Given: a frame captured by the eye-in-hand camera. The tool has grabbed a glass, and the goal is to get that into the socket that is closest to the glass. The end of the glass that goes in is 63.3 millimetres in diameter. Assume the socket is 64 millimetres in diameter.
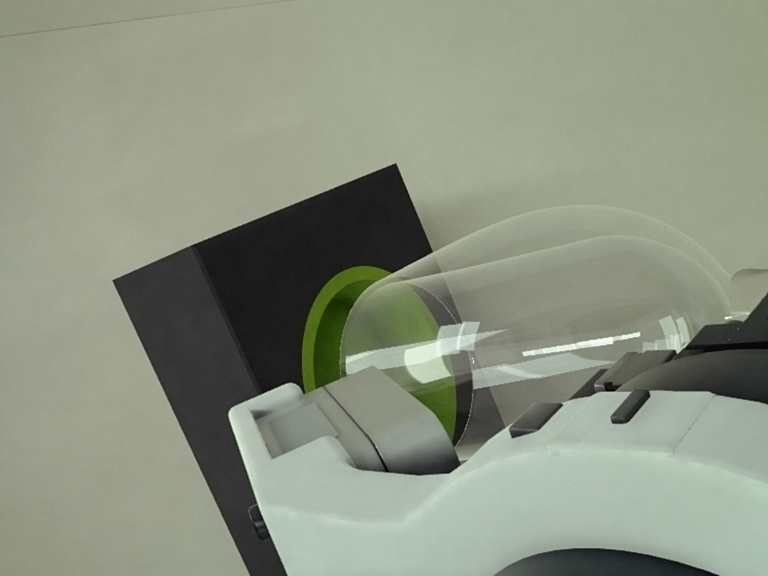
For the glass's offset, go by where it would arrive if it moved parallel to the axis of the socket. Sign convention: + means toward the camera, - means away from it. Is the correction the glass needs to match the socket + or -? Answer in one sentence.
The correction is -.
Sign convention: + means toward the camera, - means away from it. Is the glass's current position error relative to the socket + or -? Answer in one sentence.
The error is +.
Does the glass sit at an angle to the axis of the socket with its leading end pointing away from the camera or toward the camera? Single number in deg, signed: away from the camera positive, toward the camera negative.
5
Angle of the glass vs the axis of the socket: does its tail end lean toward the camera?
yes
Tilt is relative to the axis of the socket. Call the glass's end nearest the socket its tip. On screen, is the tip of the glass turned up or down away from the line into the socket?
up
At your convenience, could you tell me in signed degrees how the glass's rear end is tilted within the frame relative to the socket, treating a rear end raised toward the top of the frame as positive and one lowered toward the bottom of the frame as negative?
-2°
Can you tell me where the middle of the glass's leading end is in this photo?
(412, 372)
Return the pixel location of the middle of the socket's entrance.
(386, 378)
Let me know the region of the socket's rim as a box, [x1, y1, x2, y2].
[313, 280, 448, 483]
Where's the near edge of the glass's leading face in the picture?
(340, 388)
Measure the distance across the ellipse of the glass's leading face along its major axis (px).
198 px
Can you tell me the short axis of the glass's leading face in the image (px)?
134 px
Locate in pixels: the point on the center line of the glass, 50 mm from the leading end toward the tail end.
(556, 346)
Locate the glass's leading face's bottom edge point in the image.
(432, 471)
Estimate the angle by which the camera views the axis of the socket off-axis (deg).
51°
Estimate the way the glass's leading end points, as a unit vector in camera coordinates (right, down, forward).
[-0.70, 0.20, 0.68]
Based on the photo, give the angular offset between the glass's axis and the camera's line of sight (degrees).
47°
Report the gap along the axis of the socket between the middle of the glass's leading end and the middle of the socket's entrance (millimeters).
16.4 mm
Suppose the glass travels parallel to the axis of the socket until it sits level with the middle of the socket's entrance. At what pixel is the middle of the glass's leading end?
(370, 382)
